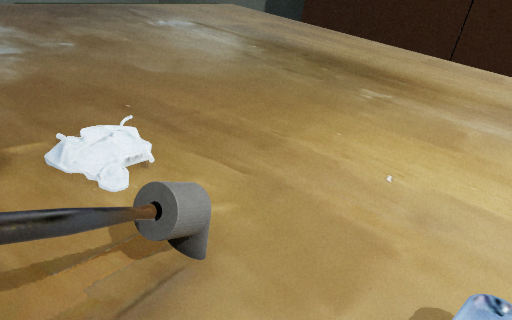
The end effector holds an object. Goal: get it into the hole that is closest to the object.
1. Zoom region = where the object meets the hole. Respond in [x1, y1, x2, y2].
[60, 140, 200, 280]
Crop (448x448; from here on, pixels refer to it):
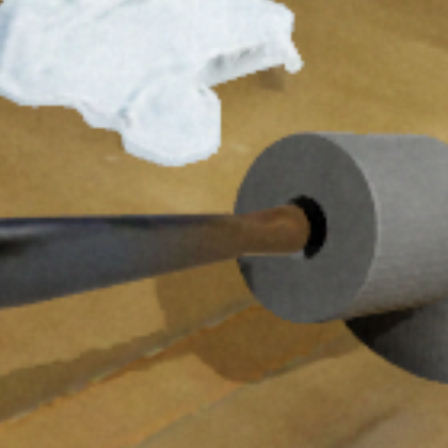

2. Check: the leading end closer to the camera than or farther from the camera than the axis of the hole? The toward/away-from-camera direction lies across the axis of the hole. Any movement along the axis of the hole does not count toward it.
closer

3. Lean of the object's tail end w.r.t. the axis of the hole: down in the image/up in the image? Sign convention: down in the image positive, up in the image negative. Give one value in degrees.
+1

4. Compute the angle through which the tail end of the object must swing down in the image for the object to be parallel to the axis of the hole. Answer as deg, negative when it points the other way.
-1

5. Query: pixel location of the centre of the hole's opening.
(302, 227)

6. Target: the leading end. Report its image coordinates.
(290, 229)

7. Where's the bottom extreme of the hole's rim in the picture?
(303, 260)

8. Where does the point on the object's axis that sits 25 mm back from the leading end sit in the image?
(81, 251)

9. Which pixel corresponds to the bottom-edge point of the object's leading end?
(291, 255)

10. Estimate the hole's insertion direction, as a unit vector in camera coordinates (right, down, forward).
[0.46, 0.06, 0.88]

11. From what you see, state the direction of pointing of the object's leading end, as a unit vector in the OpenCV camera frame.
[0.47, 0.04, 0.88]

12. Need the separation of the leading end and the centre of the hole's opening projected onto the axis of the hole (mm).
7 mm

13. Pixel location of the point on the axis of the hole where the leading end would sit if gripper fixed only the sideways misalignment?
(254, 231)

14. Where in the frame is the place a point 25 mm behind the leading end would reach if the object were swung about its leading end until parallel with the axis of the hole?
(82, 245)

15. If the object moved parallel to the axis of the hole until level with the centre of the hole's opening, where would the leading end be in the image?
(336, 225)
